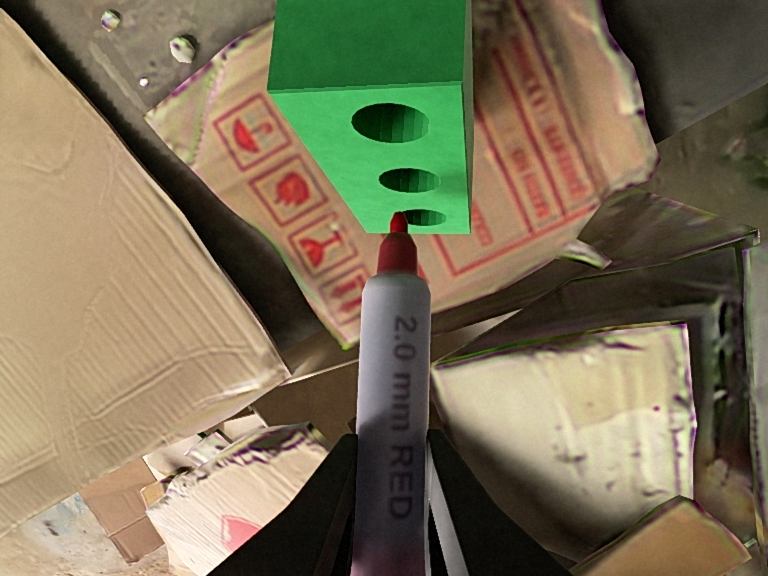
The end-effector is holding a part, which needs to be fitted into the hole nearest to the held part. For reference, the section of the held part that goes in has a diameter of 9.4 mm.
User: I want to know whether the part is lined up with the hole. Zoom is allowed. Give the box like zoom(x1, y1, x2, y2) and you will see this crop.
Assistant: zoom(270, 130, 520, 380)
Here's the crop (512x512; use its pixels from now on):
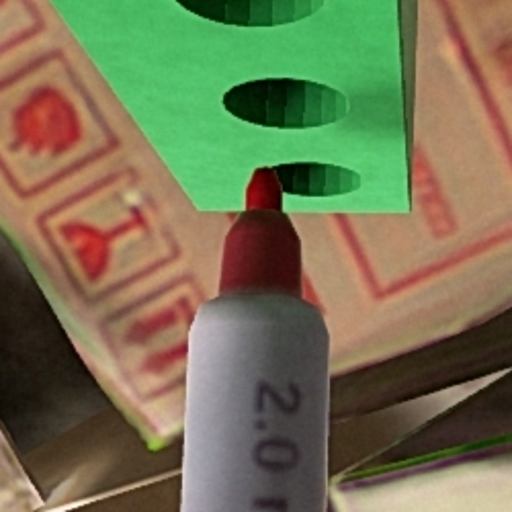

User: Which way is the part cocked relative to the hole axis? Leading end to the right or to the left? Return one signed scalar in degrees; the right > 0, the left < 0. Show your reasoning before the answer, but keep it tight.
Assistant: Leading end at (264, 166)
30 mm back along its center line: (256, 422)
If it were straight, that would be at (249, 421)
The difference has a component of 7.2 px to the right
At about 8.92 px/mm, that's 7.2 / 8.92 = 0.8 mm
Its tail end leans asin(0.8 / 30) = 2° that way, so its leading end points to the left
=> -2

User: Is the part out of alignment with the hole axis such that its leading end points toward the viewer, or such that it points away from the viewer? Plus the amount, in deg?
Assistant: 1 degree toward

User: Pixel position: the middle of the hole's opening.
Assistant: (285, 104)

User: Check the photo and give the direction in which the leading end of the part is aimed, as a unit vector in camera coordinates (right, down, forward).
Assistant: [0.04, -0.98, 0.17]

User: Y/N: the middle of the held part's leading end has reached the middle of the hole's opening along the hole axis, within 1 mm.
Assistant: No

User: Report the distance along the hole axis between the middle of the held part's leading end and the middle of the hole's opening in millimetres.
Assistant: 7.8 mm

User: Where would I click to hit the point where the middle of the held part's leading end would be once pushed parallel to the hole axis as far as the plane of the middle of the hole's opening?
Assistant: (268, 103)
